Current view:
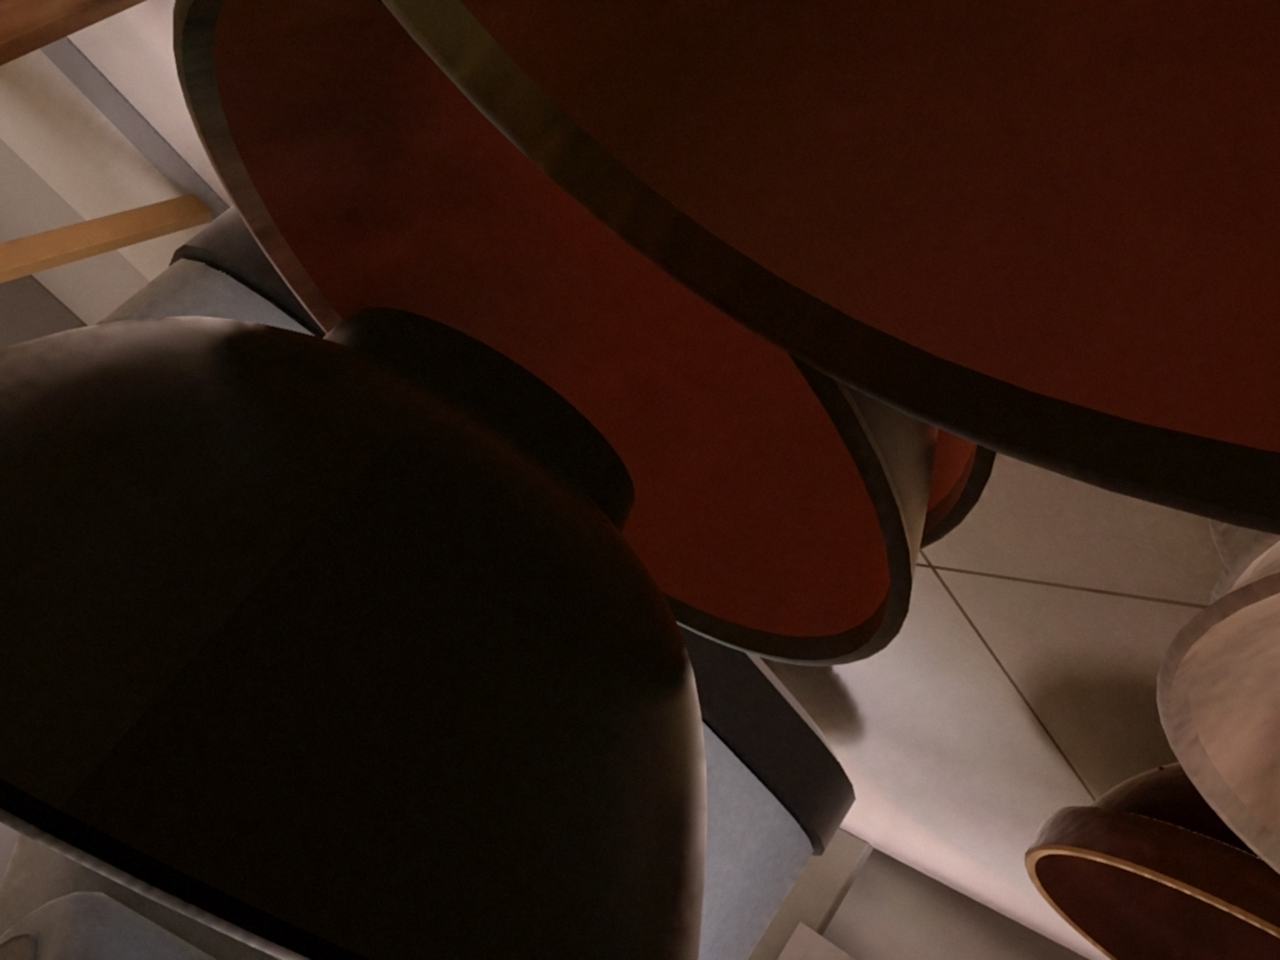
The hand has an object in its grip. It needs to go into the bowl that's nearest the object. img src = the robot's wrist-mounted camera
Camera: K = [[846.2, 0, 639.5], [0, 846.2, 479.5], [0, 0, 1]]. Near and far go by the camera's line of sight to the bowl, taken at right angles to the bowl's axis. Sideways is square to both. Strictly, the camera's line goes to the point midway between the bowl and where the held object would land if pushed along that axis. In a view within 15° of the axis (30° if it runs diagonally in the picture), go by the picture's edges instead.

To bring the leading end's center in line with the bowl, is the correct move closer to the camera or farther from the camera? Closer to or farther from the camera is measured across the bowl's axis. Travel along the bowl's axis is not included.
closer
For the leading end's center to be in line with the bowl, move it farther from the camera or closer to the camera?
closer
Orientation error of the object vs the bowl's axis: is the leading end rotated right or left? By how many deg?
left, 9°
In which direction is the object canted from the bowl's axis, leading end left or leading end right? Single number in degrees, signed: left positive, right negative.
9
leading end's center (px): [488, 423]
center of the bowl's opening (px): [519, 396]
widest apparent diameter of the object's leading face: 345 px
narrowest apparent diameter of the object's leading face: 121 px
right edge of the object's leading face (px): [622, 515]
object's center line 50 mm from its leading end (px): [284, 728]
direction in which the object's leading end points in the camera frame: [0.45, -0.81, 0.38]
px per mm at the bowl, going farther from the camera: 2.3
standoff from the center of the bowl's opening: 4.4 mm
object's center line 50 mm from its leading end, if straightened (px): [231, 690]
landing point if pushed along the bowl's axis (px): [507, 404]
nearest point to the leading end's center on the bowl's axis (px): [499, 416]
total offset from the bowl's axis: 6.3 mm
